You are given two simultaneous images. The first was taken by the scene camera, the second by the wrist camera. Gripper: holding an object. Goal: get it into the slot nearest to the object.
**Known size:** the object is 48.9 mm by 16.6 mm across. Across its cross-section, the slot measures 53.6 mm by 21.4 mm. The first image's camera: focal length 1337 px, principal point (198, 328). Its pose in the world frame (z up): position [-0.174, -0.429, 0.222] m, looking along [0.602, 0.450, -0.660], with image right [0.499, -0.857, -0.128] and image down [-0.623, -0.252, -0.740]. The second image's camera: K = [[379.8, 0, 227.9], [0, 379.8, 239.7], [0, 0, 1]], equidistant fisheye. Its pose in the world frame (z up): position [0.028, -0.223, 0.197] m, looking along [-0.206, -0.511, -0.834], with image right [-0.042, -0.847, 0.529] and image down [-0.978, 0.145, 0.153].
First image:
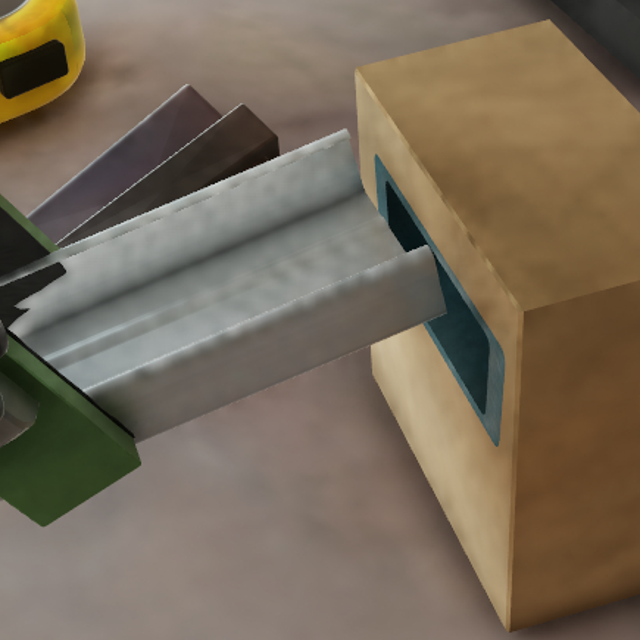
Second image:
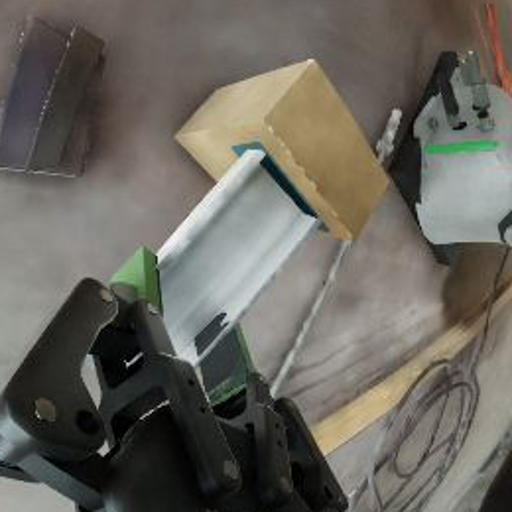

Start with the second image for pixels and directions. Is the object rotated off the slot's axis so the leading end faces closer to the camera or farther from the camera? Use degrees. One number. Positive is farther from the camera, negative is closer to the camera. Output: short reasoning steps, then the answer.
If it were straight, the object would be seen about 65° from end-on
It's seen about 74° from end-on
Its rear end leans 74 - 65 = 9° farther from the camera, so its leading end points closer to the camera
=> -9
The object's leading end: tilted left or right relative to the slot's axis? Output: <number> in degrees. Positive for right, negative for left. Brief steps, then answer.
Leading end at (285, 185)
50 mm back along its center line: (215, 267)
If it were straight, that would be at (223, 272)
The difference has a component of 9.6 px left
At about 2.26 px/mm, that's 9.6 / 2.26 = 4.2 mm
Its rear end leans asin(4.2 / 50) = 5° that way, so its leading end points right
=> 5
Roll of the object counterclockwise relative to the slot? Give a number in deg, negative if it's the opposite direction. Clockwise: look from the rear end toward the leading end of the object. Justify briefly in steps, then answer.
Across its leading end, its midline runs from (252, 148) to (313, 218)
Matched to the slot, that would run from (254, 149) to (312, 217)
So it's rolled about 3° counterclockwise
=> 3
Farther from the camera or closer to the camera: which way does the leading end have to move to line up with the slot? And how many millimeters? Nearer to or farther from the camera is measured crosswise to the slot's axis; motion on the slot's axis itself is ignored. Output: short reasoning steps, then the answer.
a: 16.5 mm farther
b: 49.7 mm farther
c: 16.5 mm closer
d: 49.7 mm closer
The second image: leading end at (285, 185), slot at (281, 189)
The first image: leading end at (394, 218), slot at (434, 294)
Let g be the gap along the axis, d the offset away from the second image's camera, and s the offset to the right in the second image
s ≈ 0.3 mm
In the second image it looks -2.6 mm out along the axis: 0.92 g + 0.4 d = -2.6
In the first image it looks -16.3 mm across the axis (down is positive): 0.99 d + 0.16 s = -16.3
Solving: g = 4.4 mm, d = -16.5 mm
=> a
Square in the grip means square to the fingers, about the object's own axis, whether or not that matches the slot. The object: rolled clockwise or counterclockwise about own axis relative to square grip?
Counterclockwise
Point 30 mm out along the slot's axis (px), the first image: (288, 333)
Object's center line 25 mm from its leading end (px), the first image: (276, 268)
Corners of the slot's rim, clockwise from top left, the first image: (385, 177), (489, 339), (487, 423), (389, 257)
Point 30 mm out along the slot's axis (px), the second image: (248, 235)
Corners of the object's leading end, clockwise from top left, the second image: (244, 148), (261, 149), (323, 222), (304, 215)
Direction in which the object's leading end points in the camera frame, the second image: [0.65, -0.76, 0.07]
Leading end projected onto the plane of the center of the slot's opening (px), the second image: (290, 178)
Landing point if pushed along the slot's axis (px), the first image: (416, 212)
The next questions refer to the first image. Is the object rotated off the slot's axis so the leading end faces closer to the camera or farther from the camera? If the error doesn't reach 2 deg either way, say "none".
Closer
